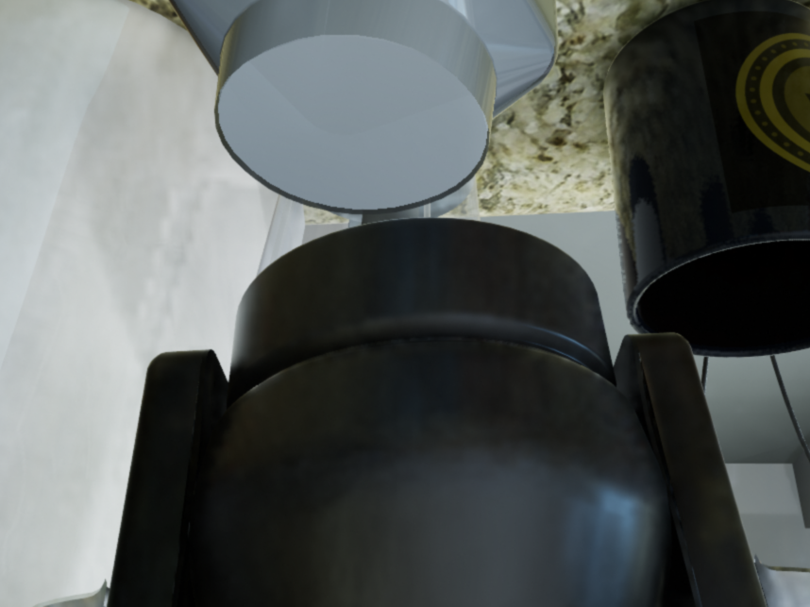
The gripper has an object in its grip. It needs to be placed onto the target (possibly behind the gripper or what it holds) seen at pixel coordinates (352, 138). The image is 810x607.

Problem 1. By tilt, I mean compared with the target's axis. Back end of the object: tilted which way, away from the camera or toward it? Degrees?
Toward the camera, 6°
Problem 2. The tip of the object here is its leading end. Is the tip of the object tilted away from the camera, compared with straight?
Yes
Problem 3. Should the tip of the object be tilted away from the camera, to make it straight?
No
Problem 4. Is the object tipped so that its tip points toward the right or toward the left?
Its tip points toward the left.
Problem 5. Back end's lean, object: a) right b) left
a
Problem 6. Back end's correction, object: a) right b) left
b
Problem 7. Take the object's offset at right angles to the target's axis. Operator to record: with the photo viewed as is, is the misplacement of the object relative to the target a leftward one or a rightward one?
Rightward
